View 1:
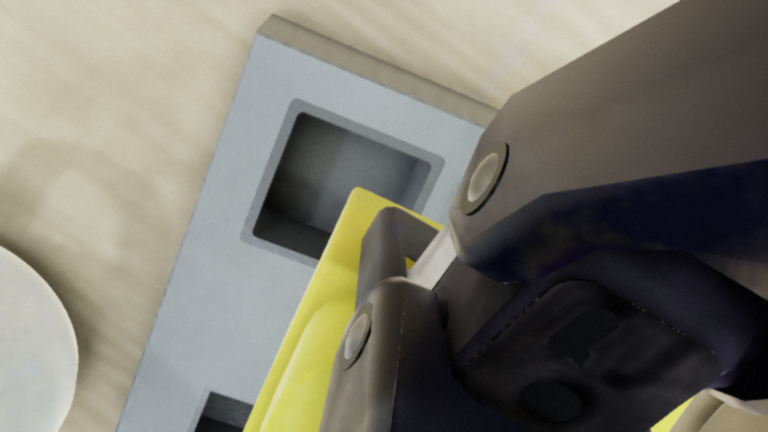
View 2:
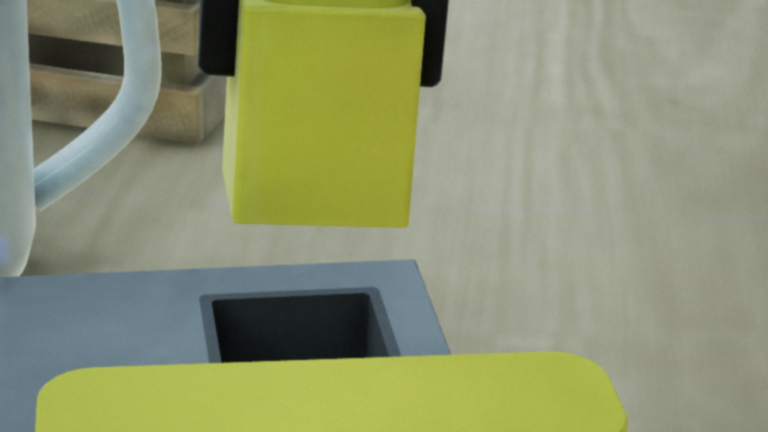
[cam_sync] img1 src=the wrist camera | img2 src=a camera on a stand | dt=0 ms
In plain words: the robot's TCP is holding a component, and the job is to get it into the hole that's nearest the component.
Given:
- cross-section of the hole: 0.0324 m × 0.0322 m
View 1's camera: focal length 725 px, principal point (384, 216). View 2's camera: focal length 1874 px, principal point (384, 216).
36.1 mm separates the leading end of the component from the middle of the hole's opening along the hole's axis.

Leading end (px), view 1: (397, 292)
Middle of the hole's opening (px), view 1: (340, 200)
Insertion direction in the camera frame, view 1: [-0.03, -0.38, 0.93]
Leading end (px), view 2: (312, 197)
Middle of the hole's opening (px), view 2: (300, 336)
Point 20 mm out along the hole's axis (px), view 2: (302, 245)
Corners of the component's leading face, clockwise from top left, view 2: (221, 169), (384, 174), (409, 228), (232, 224)
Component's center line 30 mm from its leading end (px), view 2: (323, 36)
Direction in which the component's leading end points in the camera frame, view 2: [-0.08, 0.95, 0.32]
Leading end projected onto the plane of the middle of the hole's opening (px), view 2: (308, 368)
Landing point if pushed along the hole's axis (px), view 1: (389, 218)
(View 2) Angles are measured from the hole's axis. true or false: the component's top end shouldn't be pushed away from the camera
true
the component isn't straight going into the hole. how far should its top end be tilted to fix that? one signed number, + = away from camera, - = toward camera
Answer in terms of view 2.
-8°
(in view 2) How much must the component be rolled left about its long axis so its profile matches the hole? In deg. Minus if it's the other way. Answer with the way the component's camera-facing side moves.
-2
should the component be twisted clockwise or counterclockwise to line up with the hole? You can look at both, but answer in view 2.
counterclockwise
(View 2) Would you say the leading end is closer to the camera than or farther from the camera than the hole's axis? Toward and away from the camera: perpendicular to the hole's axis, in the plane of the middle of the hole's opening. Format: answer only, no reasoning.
Closer
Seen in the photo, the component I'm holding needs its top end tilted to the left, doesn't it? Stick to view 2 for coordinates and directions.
Yes
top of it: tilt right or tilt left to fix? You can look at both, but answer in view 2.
left
